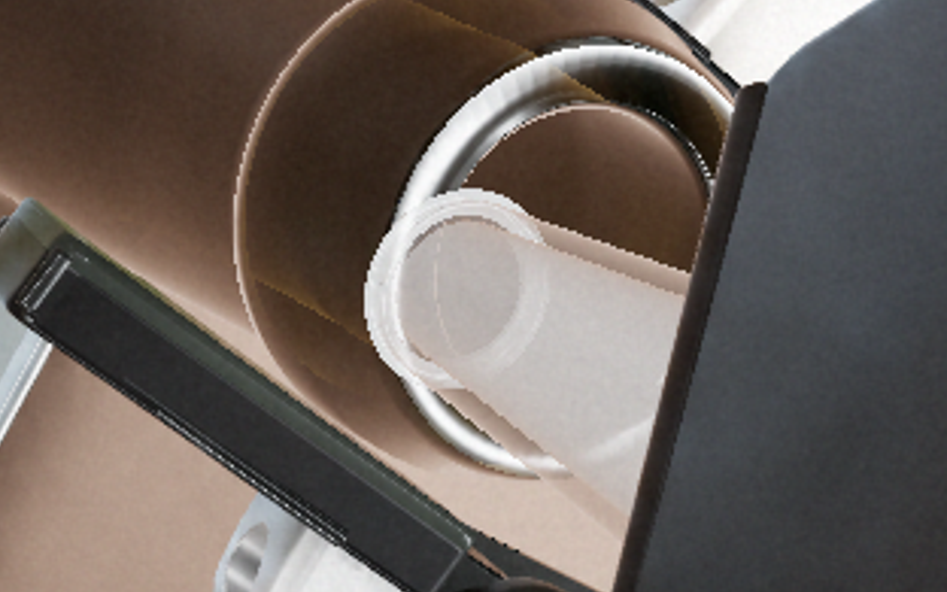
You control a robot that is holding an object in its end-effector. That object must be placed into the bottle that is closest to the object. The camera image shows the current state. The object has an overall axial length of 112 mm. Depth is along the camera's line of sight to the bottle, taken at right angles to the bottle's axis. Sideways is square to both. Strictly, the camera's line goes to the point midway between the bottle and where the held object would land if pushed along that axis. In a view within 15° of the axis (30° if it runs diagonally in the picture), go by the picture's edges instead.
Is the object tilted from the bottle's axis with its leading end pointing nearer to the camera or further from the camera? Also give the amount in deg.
nearer, 1 degree

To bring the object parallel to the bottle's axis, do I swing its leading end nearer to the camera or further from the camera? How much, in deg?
further, 1 degree

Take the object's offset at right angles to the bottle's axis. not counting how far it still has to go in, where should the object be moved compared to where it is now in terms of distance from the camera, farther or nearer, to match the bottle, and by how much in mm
farther, 9 mm

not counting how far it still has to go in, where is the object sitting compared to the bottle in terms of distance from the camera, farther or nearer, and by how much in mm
nearer, 9 mm

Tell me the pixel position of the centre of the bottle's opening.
[584, 263]

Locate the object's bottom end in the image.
[452, 286]

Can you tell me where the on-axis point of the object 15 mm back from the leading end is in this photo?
[575, 356]

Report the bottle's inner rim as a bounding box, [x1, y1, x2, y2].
[438, 104, 723, 418]

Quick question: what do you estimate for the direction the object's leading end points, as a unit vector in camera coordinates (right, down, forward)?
[-0.50, -0.23, 0.83]

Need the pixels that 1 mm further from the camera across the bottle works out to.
13.6

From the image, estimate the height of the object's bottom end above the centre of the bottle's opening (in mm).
2 mm

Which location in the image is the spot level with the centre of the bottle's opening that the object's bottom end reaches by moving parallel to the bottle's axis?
[436, 277]

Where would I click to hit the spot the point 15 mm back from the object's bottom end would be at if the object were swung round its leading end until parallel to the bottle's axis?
[572, 353]
